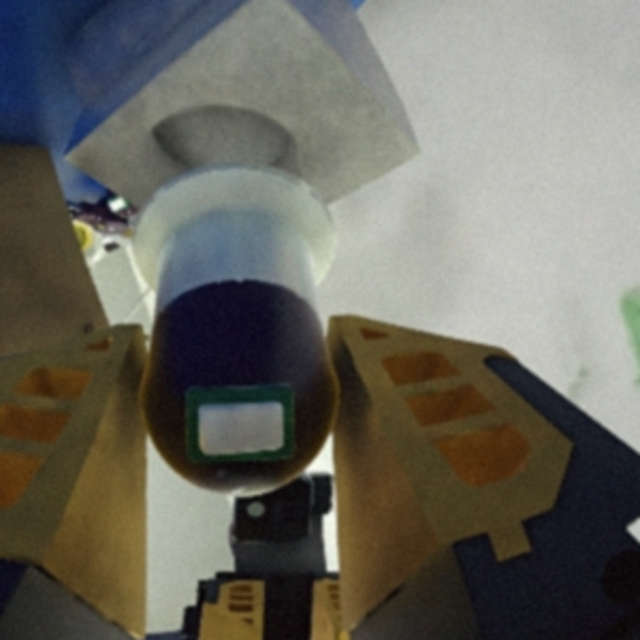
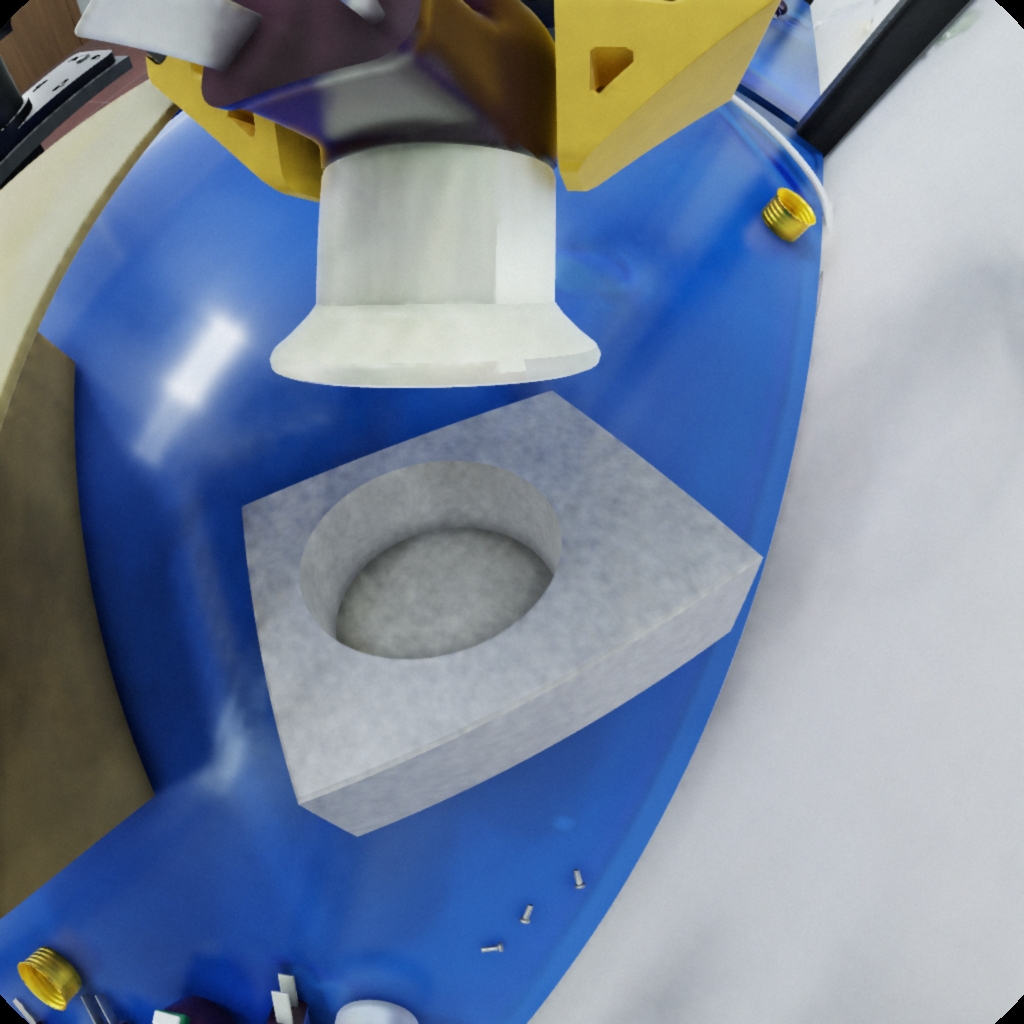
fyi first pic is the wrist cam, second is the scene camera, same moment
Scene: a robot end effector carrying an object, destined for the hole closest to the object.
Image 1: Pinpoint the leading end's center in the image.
[234, 248]
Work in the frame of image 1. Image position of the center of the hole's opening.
[220, 169]
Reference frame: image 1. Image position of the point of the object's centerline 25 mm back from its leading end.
[237, 327]
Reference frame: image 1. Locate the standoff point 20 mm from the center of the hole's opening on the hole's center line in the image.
[216, 222]
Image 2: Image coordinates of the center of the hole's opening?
[425, 541]
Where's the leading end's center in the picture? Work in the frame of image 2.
[435, 353]
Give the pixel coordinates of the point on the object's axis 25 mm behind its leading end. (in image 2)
[438, 189]
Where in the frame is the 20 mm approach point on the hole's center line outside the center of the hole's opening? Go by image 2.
[401, 453]
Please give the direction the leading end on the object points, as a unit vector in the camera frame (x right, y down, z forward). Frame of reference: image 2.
[-0.04, 0.88, 0.47]
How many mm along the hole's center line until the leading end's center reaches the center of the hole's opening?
33.5 mm
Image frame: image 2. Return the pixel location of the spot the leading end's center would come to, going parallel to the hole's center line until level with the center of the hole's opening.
[464, 516]
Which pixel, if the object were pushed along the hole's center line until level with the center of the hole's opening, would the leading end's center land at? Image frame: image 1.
[237, 150]
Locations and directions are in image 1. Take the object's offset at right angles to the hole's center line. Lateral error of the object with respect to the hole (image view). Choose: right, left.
Right
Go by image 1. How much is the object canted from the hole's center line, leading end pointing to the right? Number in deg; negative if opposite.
-2
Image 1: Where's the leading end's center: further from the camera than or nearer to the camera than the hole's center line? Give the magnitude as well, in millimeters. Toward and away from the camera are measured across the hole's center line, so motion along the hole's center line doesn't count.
nearer, 8.1 mm
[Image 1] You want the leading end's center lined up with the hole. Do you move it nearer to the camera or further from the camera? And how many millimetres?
further, 8.1 mm
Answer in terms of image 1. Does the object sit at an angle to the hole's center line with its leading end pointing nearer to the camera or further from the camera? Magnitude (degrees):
further, 16°
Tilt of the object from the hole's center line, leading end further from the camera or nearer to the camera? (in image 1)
further
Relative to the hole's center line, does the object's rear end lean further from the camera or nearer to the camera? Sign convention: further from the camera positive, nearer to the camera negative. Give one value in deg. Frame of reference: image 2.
13
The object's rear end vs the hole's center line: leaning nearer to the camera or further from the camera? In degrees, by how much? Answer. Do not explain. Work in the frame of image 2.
further, 13°
